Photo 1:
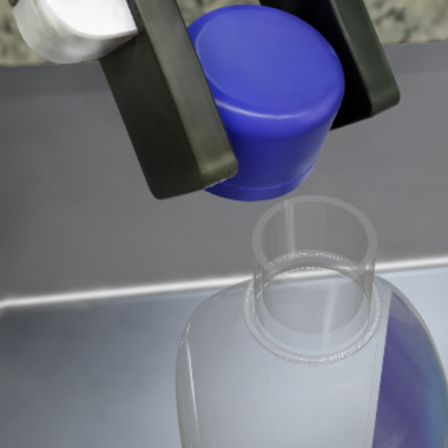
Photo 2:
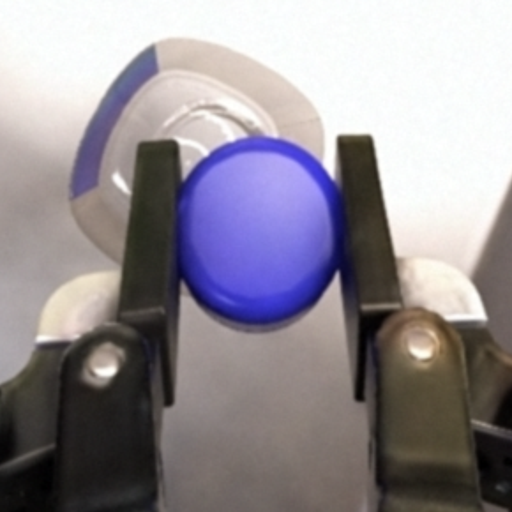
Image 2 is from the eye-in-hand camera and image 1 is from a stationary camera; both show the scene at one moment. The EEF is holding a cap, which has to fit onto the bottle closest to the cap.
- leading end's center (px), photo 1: (240, 137)
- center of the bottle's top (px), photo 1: (314, 239)
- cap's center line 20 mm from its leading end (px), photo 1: (262, 65)
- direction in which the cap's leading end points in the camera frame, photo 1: [-0.26, 0.62, 0.74]
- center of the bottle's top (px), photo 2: (214, 164)
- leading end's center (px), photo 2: (258, 244)
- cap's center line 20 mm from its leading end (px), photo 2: (258, 223)
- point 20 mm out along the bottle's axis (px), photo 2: (218, 165)
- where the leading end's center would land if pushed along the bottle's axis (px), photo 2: (249, 234)
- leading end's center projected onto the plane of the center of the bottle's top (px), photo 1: (243, 214)

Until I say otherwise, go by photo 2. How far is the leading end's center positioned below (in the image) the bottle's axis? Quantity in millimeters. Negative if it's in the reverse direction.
14.1

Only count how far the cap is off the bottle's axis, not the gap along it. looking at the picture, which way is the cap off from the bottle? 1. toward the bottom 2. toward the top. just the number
1

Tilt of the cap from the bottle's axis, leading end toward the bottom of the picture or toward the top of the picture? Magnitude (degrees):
down, 14.7°

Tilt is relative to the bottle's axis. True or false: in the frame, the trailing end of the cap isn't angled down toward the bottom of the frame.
True

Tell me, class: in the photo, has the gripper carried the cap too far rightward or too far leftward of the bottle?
It has carried it too far rightward.

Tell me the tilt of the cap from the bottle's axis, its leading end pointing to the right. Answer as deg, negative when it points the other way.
4.8
